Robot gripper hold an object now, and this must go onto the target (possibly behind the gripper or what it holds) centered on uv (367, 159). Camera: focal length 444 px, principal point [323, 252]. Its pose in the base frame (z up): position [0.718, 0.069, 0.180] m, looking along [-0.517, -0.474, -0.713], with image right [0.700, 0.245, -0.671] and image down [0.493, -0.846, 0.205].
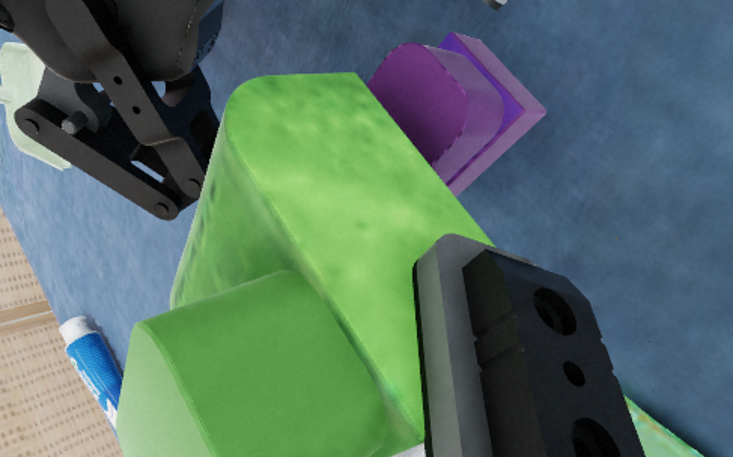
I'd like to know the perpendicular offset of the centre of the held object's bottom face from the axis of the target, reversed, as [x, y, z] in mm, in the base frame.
[-21.6, 18.4, 0.0]
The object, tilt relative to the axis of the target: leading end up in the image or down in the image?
Up
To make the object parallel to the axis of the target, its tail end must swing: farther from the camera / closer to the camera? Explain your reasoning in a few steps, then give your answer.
If it were straight, the object would be seen about 40° from end-on
It's seen about 49° from end-on
Its tail end leans 49 - 40 = 9° farther from the camera, so its leading end points closer to the camera
So: Closer
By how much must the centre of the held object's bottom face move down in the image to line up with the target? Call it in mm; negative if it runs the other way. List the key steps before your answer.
Leading end at [367, 269], target at [367, 159]
Gap along the axis ≈ 18.0 mm
Pushed straight on, it lands at [407, 253]
Its miss has a component of 100.9 px down in the image
Scale that way ≈ 3.65 px/mm
Offset = 100.9 / 3.65 = 27.6 mm
So: -27.6
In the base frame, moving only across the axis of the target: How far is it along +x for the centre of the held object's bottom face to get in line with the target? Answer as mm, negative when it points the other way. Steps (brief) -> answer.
Move down in the image ≈ -27.7 mm, along [0.60, -0.80, 0.00]
Move farther from the camera ≈ 6.2 mm, along [-0.80, -0.60, 0.00]
x: -27.7 × 0.6 + 6.2 × -0.8 = -21.6 mm
So: -21.6
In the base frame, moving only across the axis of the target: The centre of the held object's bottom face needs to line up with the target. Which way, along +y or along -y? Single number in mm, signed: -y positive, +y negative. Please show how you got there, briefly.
Move down in the image ≈ -27.7 mm, along [0.60, -0.80, 0.00]
Move farther from the camera ≈ 6.2 mm, along [-0.80, -0.60, 0.00]
y: -27.7 × -0.8 + 6.2 × -0.6 = 18.4 mm
So: -18.4
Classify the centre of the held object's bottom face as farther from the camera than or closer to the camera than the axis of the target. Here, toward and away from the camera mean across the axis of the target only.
Closer
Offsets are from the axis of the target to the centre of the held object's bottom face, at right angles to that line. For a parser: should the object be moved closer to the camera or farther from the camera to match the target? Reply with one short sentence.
It should be moved farther from the camera.
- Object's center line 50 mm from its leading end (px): [170, 353]
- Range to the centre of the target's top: 12.6 cm
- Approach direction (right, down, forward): [0.67, -0.20, 0.71]
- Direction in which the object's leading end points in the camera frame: [0.75, -0.27, 0.60]
